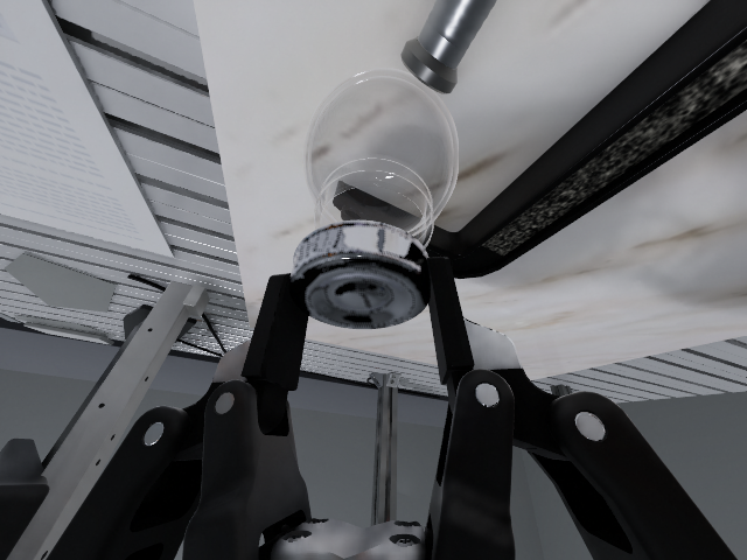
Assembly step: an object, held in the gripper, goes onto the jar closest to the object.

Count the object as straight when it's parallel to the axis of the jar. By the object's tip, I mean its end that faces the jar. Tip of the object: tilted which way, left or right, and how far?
4° to the left

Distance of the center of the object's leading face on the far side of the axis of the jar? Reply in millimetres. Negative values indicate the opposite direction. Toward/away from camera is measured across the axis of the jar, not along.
7

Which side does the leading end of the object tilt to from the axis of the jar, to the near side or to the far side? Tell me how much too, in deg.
1° to the far side
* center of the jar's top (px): (372, 234)
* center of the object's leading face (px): (362, 271)
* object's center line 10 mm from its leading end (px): (361, 292)
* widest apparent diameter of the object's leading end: 136 px
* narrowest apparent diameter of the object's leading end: 84 px
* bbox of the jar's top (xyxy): [313, 181, 431, 269]
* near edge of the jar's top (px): (379, 182)
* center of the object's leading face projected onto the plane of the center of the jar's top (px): (365, 245)
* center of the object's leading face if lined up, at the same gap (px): (369, 260)
